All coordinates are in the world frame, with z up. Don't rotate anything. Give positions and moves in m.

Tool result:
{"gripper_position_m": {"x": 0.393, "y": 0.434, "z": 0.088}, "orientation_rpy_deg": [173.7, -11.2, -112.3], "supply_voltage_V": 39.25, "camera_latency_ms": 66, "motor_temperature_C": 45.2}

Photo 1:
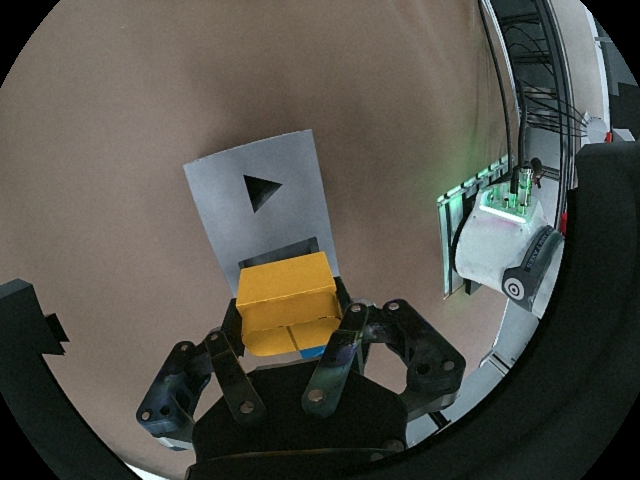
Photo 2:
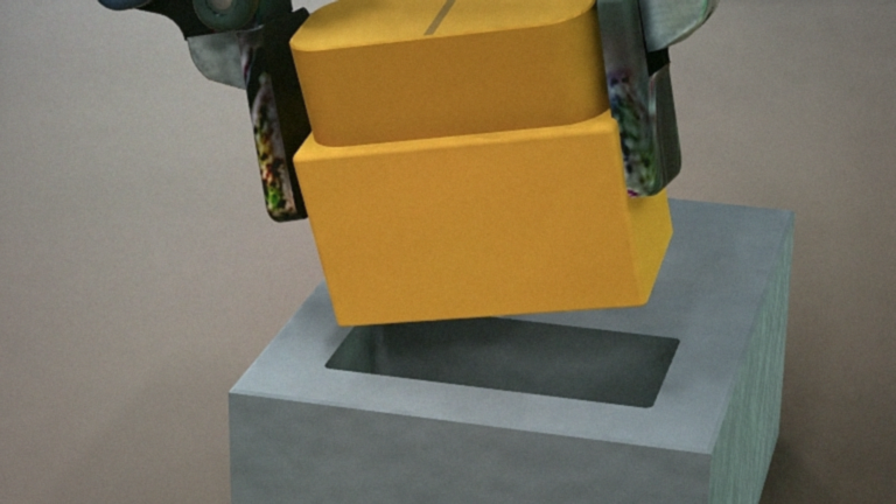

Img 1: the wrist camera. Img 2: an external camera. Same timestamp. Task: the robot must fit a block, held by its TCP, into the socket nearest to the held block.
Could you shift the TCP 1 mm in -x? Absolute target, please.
{"x": 0.392, "y": 0.434, "z": 0.088}
